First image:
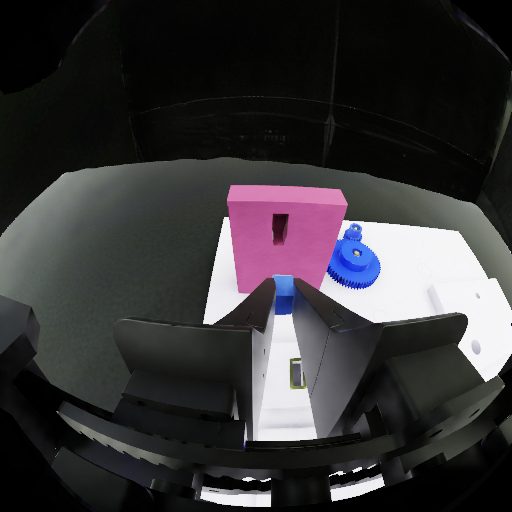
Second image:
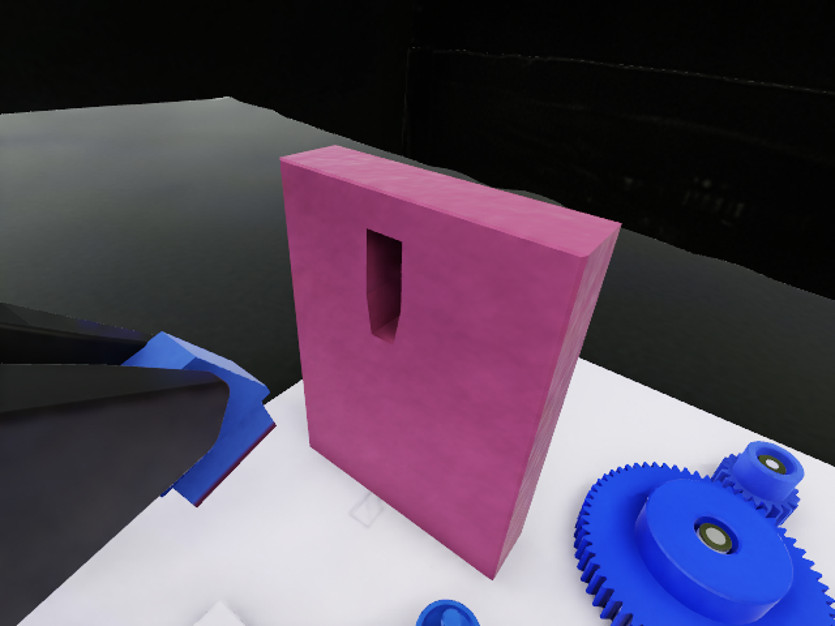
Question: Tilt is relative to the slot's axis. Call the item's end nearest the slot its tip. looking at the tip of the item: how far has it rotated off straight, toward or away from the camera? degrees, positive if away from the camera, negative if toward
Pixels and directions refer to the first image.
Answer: -16°
